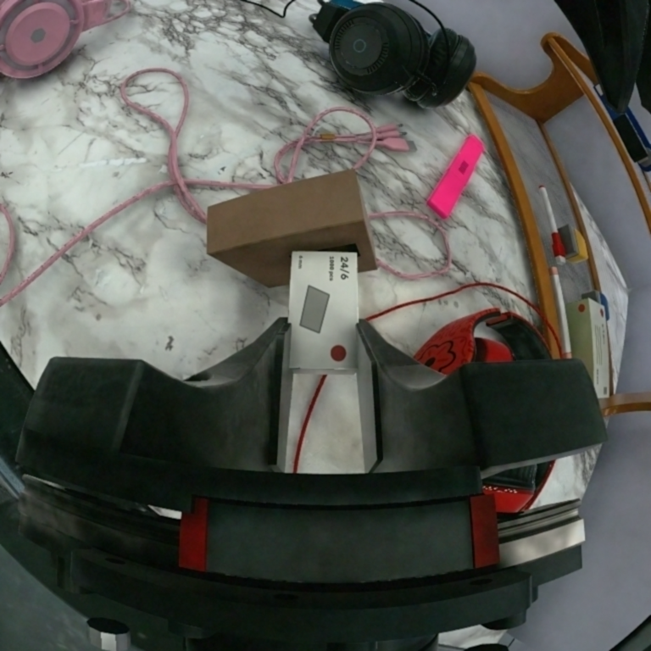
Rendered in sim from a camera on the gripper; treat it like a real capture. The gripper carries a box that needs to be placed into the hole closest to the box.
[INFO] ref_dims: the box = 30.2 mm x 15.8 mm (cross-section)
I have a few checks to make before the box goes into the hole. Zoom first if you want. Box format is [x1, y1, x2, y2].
[240, 170, 480, 410]
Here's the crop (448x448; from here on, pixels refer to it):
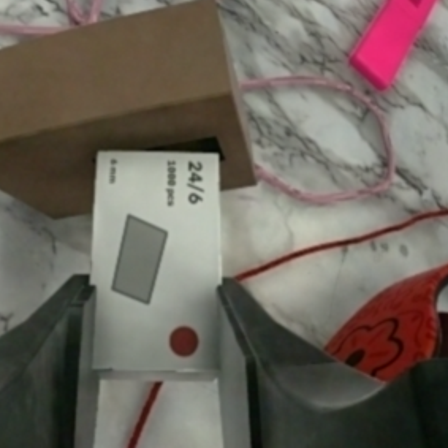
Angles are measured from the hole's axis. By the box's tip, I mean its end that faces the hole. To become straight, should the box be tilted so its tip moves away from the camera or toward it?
It should be tilted so its tip moves toward the camera.
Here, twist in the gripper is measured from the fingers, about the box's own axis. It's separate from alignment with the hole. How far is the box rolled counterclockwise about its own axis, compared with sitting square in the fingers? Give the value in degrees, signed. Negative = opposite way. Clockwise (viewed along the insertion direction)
-2
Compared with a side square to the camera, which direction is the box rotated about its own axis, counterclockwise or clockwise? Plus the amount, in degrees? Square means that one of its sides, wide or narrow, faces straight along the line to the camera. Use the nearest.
0°
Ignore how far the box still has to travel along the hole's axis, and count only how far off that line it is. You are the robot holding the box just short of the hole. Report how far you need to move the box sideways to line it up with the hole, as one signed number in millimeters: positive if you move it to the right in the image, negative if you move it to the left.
+1.0 mm
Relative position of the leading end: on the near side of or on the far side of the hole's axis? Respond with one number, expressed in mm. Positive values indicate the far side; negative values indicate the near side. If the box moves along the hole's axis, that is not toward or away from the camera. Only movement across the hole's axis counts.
-10.5
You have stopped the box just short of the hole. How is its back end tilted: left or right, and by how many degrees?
Left, 7°
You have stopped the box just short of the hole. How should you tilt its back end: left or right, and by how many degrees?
Right, 7°
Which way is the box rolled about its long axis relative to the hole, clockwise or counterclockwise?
clockwise
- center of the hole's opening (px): x=160, y=159
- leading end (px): x=157, y=166
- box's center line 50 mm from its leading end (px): x=153, y=356
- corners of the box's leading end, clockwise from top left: x=97, y=150, x=218, y=153, x=212, y=181, x=101, y=179
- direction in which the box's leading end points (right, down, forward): [0.02, -0.96, 0.29]
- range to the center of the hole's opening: 17.0 cm
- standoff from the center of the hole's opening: 5.7 mm
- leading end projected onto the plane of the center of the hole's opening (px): x=155, y=146
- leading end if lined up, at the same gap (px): x=162, y=178
